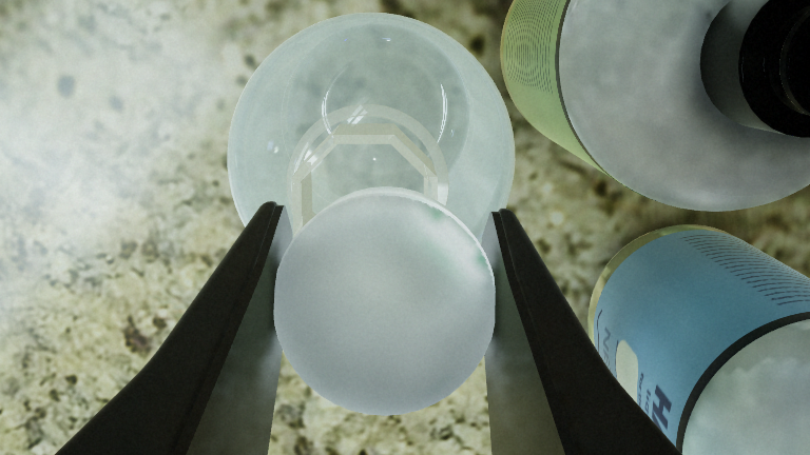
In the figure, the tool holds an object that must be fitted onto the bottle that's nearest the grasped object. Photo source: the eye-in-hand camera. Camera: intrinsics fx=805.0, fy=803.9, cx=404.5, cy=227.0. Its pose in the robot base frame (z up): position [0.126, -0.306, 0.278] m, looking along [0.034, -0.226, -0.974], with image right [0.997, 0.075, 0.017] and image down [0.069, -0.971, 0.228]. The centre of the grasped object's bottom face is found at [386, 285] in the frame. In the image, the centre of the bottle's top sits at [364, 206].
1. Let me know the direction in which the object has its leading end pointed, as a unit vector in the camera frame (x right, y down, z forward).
[-0.02, -0.07, 1.00]
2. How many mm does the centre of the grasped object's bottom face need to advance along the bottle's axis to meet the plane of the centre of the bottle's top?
Hard to tell when looking along the axis: roughly 0 to 12 mm. A look from the side would settle it.
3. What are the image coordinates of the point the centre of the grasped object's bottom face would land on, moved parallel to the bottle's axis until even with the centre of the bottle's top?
[386, 272]
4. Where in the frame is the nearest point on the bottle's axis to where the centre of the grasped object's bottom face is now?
[363, 215]
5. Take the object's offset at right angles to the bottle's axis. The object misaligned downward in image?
Yes
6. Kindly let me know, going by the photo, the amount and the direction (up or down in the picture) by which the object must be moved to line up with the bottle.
Up, 10.4 mm
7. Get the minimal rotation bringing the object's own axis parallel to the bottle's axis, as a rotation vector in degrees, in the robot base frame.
[9, 1, 0]
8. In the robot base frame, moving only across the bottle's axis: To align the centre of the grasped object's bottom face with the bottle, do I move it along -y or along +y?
+y
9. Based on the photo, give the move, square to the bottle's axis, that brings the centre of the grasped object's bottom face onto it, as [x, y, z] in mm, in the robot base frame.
[-4.0, 10.2, 0.0]
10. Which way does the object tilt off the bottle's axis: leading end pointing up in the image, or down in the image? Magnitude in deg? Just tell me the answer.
9 degrees down
